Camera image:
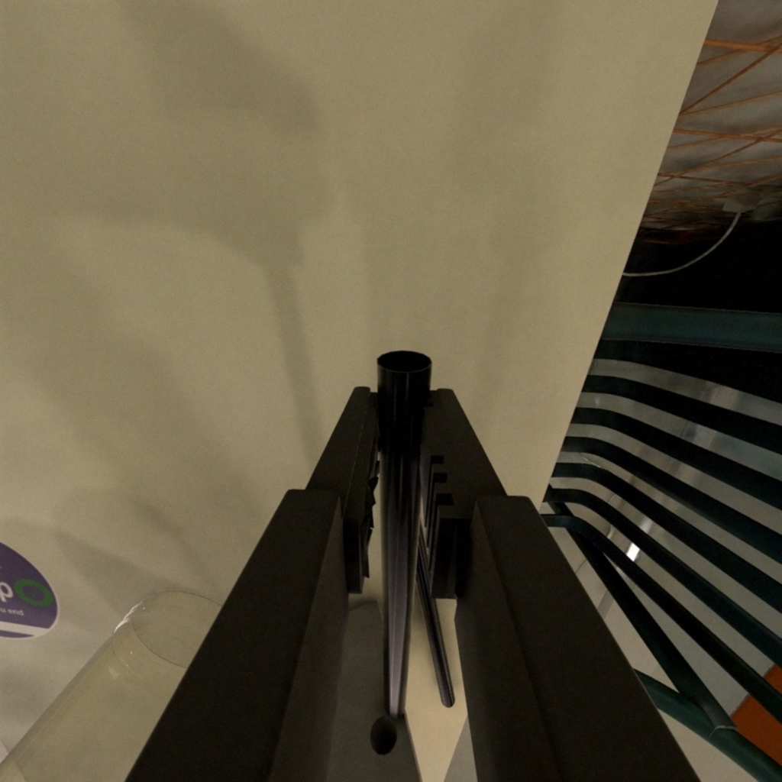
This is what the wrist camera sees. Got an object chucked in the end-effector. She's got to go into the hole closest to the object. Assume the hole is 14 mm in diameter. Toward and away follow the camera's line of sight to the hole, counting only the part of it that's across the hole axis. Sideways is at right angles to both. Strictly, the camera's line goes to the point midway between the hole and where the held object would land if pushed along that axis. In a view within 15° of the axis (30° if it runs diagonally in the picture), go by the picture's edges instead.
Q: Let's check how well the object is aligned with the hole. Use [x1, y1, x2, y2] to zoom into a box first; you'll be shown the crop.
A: [300, 600, 480, 780]
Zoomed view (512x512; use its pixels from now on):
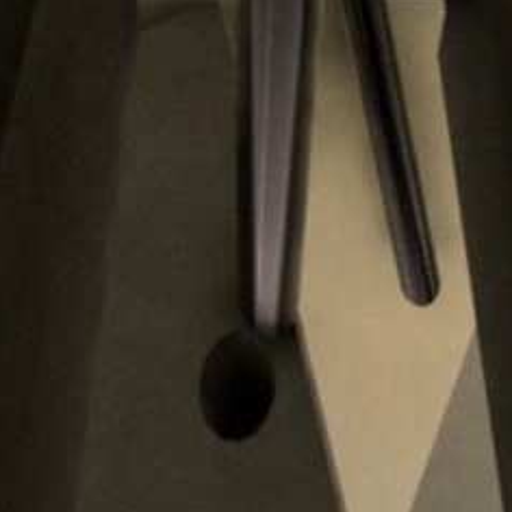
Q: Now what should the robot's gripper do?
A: Swing the object's back end 6° left and 14° away from the camera, pivoting on its leading end. Shift the object 10.0 mm left and 7.4 mm toward the camera. Then slide it straight in.
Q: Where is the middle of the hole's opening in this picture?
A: (236, 383)
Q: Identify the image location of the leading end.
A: (268, 292)
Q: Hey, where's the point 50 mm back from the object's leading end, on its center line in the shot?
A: (272, 179)
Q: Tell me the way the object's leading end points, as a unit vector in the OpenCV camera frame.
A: [0.00, 0.87, 0.49]
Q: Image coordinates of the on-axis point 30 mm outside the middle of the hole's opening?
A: (201, 279)
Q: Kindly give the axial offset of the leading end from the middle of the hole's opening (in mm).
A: 1.8 mm
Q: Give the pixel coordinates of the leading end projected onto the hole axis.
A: (234, 377)
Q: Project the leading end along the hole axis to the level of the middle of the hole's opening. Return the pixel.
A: (270, 298)
